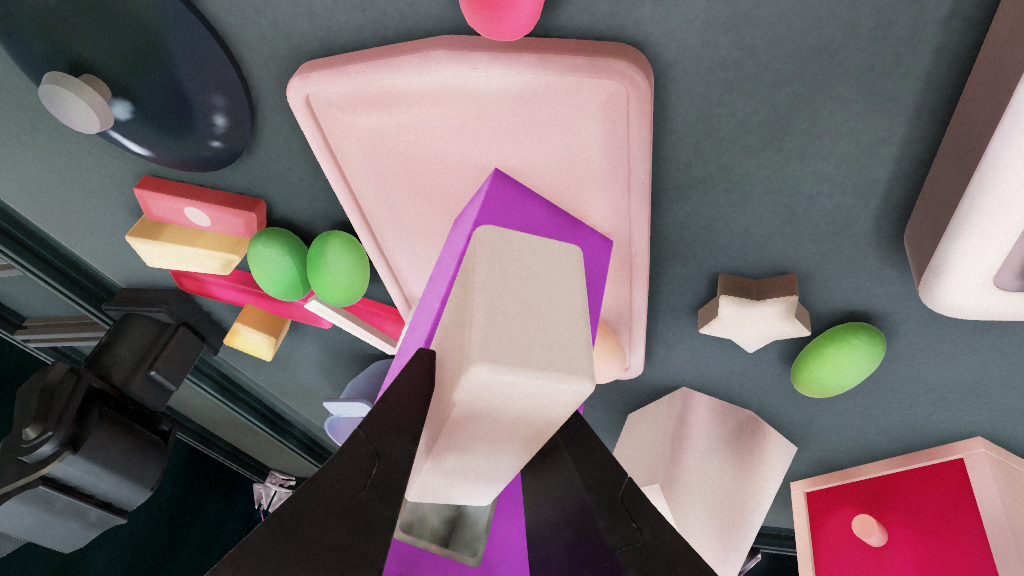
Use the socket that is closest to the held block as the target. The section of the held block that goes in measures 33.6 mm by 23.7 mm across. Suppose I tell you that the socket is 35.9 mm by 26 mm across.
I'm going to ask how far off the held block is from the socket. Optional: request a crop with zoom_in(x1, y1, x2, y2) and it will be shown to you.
zoom_in(200, 6, 770, 576)
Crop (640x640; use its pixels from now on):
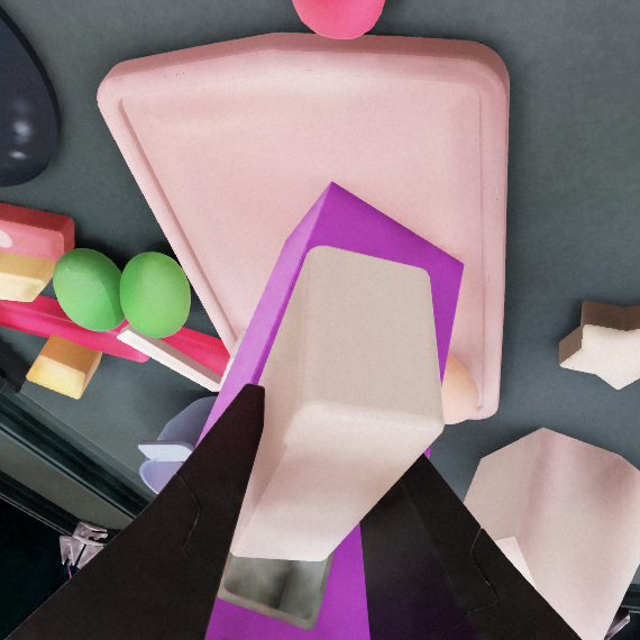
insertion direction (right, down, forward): [-0.49, 0.44, 0.76]
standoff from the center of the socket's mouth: 19.0 mm
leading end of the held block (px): [281, 492]
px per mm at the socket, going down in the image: 3.8

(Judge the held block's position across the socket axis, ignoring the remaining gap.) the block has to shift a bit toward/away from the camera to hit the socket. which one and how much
away, 6.0 mm

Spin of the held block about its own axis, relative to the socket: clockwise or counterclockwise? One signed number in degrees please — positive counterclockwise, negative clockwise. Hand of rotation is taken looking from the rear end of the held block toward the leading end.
13

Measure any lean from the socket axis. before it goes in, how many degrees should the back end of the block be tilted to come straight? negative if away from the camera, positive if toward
-6°

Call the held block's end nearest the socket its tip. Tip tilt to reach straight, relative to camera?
6° toward the camera.

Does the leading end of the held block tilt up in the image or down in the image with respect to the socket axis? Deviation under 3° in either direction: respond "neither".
down
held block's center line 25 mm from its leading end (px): [307, 450]
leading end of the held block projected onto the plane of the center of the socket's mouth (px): [252, 508]
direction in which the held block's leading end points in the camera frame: [-0.31, 0.58, 0.75]

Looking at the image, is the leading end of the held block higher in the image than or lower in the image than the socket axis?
higher

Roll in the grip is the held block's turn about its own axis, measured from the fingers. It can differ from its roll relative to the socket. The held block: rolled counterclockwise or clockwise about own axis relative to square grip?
counterclockwise
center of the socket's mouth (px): [287, 538]
